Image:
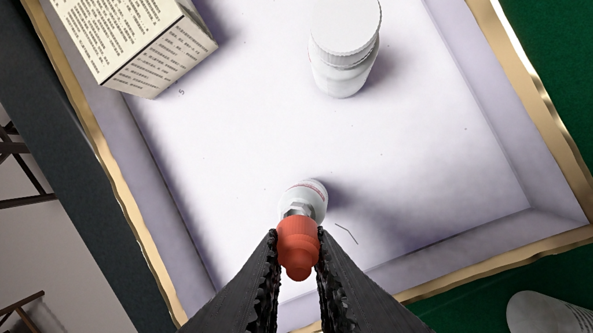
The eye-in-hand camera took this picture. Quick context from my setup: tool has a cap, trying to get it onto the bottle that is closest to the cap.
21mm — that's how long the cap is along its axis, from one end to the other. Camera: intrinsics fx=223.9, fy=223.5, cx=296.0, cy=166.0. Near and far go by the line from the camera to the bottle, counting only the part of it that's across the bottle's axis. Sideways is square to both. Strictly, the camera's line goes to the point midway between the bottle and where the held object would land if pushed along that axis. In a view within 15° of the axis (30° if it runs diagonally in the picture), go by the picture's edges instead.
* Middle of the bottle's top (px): x=294, y=220
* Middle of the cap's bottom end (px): x=297, y=232
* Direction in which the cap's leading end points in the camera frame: [-0.02, -0.40, 0.92]
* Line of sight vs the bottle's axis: 20°
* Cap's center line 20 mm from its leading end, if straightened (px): x=288, y=254
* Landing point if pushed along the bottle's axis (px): x=300, y=226
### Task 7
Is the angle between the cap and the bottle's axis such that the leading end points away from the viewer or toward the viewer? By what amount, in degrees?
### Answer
Toward, 14°
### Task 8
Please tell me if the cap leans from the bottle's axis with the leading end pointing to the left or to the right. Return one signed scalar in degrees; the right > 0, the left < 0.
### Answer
-17
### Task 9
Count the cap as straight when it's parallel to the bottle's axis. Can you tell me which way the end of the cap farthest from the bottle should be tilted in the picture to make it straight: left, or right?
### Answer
Left
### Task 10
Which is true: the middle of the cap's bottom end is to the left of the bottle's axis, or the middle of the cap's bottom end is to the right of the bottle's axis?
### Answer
Right
